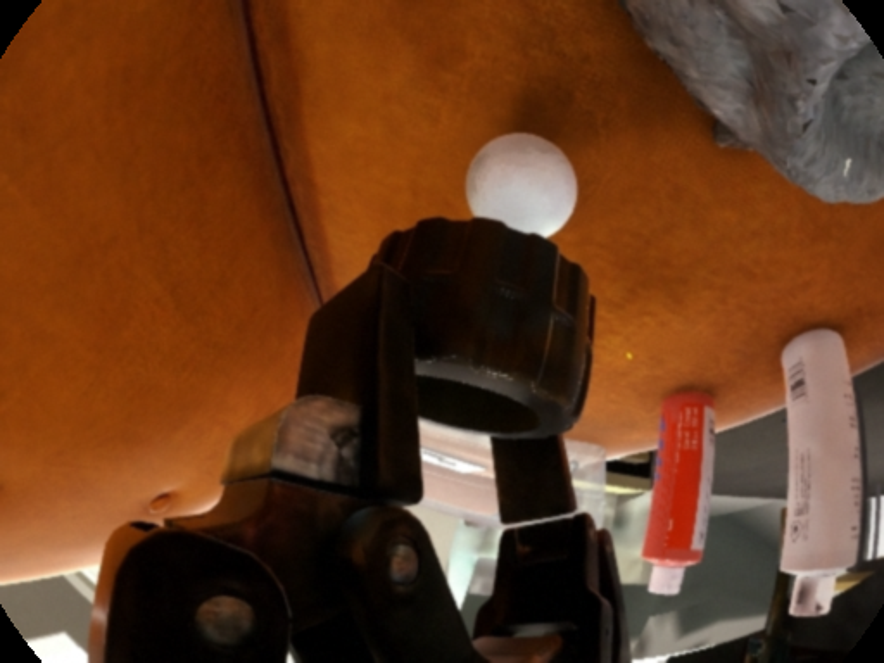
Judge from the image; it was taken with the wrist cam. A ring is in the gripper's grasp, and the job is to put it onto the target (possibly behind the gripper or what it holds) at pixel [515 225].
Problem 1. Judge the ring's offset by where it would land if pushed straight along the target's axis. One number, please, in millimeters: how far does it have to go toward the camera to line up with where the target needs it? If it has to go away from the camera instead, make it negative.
+4.2 mm

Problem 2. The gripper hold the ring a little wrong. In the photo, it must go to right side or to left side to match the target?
Right side

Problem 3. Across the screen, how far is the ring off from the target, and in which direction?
5.6 mm to the left

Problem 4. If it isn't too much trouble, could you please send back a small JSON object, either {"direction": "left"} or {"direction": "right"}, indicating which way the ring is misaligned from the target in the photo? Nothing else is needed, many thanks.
{"direction": "left"}
